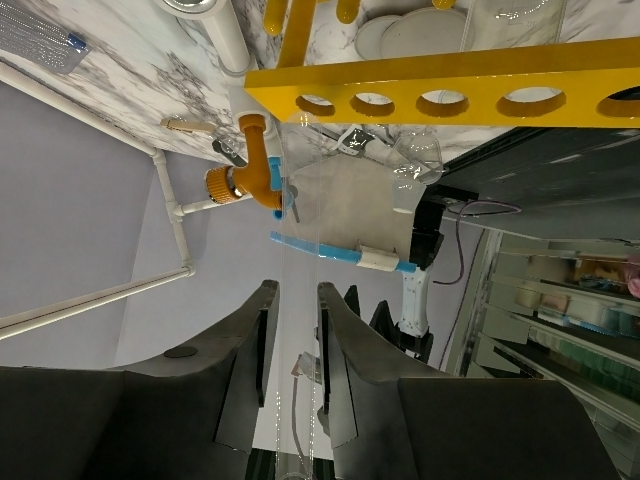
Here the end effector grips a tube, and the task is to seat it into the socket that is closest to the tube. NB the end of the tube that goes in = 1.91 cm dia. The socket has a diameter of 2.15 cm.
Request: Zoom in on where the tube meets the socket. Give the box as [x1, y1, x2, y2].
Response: [180, 0, 400, 220]
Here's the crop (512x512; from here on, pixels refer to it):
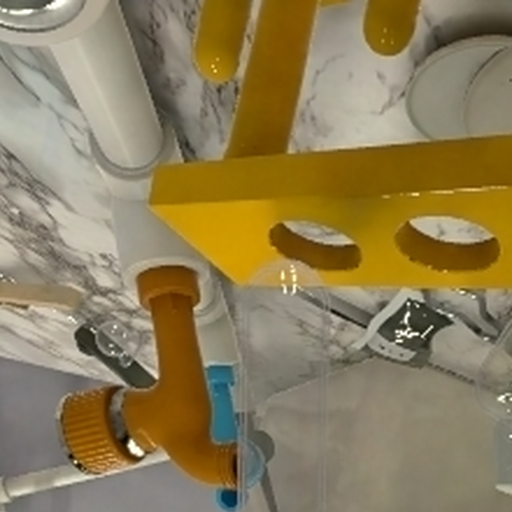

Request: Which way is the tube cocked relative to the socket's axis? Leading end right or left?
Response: left

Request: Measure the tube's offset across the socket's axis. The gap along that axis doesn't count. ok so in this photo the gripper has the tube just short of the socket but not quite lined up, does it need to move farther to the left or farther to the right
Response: farther to the right

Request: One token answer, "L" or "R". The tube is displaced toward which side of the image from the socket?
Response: L

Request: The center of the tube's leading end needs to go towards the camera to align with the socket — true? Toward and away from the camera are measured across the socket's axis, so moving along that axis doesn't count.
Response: no

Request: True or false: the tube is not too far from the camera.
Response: True

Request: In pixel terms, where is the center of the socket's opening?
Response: (315, 248)

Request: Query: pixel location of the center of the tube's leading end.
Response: (287, 263)

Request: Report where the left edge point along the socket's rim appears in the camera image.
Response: (268, 235)

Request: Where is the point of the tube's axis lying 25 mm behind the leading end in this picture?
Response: (284, 376)

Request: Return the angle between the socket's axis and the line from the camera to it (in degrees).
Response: 65

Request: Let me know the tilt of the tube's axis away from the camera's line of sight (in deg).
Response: 67

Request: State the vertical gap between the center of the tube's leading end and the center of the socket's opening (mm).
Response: 7.7

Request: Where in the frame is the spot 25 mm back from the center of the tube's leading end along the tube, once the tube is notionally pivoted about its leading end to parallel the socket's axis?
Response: (263, 373)

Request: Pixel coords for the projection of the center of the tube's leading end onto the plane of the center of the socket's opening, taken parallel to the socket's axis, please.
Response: (295, 229)
